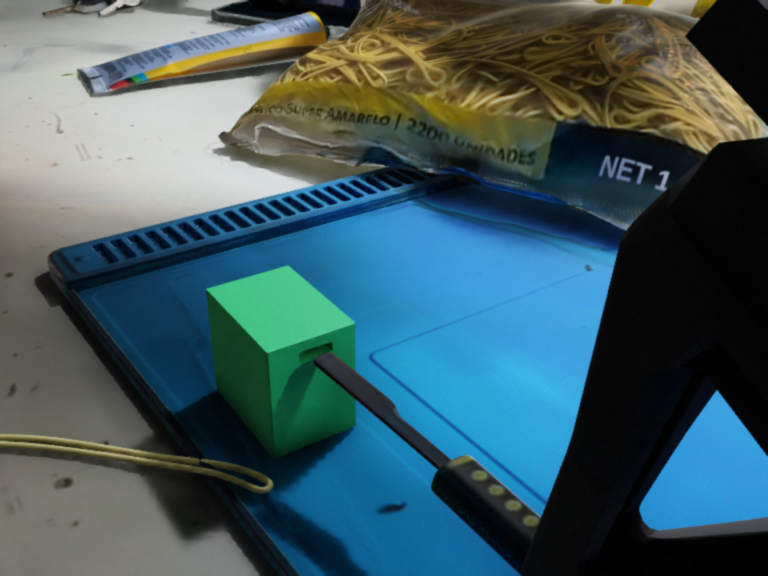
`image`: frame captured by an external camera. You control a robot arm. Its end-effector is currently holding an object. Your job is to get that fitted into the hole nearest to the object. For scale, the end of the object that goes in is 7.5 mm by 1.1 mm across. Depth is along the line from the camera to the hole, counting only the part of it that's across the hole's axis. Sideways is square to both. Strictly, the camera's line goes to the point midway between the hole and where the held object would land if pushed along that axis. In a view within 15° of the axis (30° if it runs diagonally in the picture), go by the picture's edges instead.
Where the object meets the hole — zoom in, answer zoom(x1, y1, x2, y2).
zoom(270, 320, 400, 450)
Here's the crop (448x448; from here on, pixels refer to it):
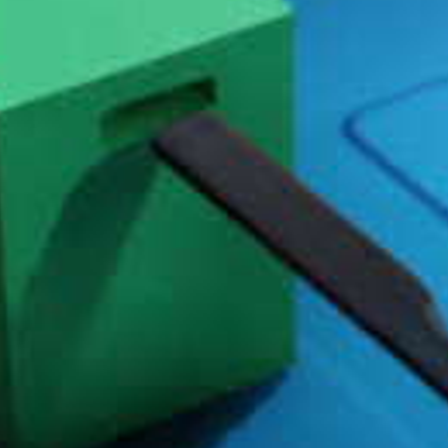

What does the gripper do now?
Tilt the object's back end 10° to the near side, pivoting on its leading end. Turn it 11° counterclockwise, as seen from its back end. Then push it straight in.
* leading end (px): [173, 121]
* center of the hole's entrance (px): [158, 108]
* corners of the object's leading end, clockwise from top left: [139, 124], [208, 105], [206, 117], [136, 137]
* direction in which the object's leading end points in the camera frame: [-0.64, -0.49, 0.59]
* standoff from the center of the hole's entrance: 2.3 mm
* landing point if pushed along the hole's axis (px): [156, 105]
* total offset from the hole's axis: 0.4 mm
